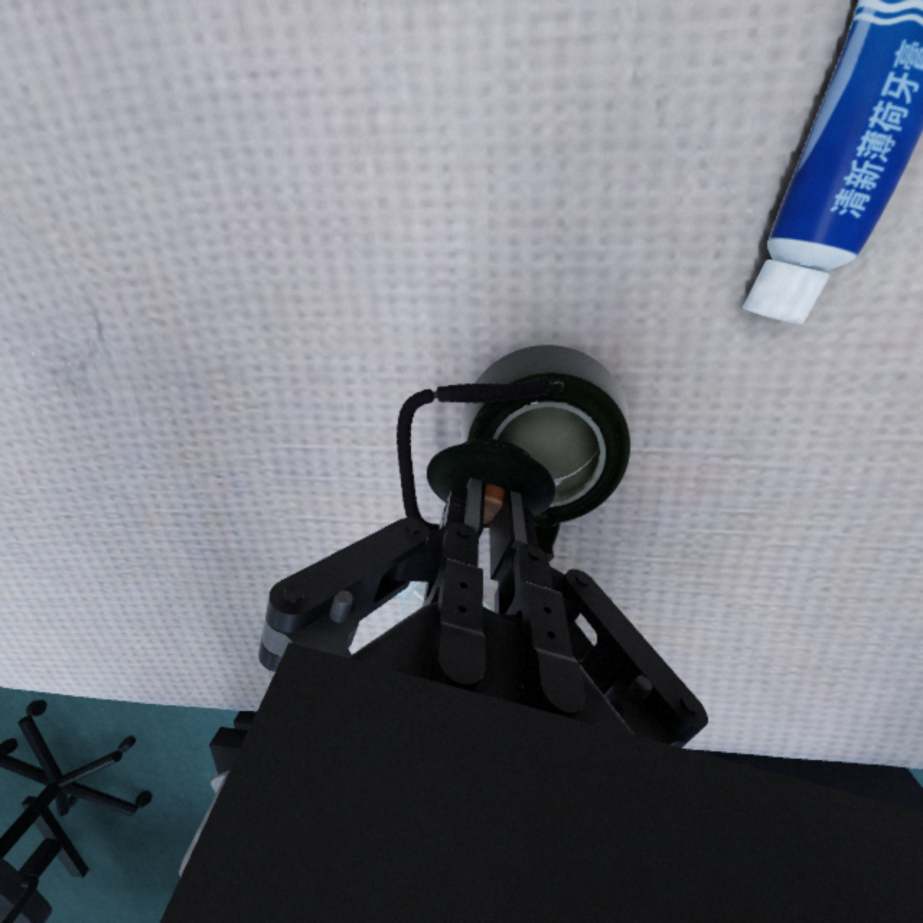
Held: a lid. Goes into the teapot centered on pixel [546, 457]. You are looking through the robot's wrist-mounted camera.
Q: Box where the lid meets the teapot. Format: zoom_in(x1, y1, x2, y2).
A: zoom_in(400, 330, 710, 640)
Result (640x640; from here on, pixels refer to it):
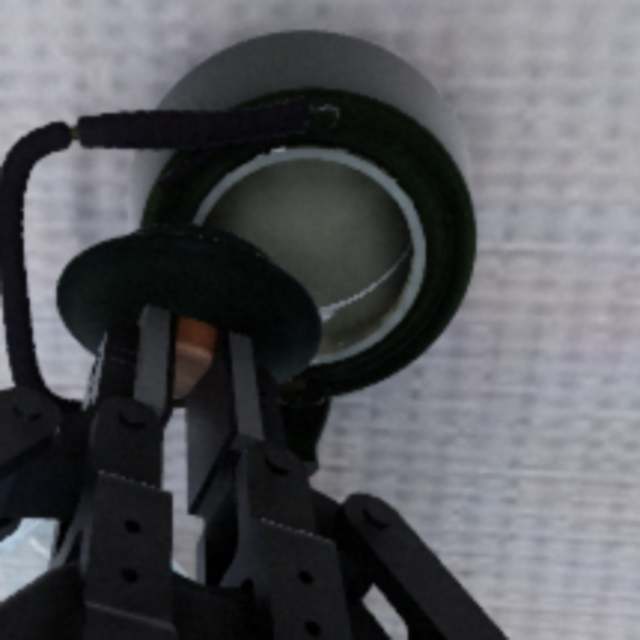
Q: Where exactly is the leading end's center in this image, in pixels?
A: (194, 279)
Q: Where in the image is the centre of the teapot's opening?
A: (303, 262)
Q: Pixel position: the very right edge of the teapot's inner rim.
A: (415, 262)
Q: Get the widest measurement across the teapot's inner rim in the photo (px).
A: 220 px
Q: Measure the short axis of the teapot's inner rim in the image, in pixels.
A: 197 px
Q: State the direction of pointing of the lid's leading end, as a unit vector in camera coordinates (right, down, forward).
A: [0.20, -0.80, 0.57]
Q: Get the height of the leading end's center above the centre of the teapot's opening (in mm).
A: 17.2 mm
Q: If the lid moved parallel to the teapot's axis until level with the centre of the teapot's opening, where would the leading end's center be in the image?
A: (198, 250)
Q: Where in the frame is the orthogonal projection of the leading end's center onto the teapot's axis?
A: (307, 291)
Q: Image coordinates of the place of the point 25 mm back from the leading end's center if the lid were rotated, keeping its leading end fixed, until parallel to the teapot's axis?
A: (188, 328)
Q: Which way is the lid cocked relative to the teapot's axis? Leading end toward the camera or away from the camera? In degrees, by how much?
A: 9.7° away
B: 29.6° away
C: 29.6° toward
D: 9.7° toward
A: C
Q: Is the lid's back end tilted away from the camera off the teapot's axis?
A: Yes
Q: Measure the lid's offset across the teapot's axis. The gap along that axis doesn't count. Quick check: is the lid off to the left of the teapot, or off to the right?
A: It's off to the left.
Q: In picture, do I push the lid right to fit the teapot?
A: Yes
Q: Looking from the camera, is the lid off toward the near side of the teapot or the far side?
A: Near side
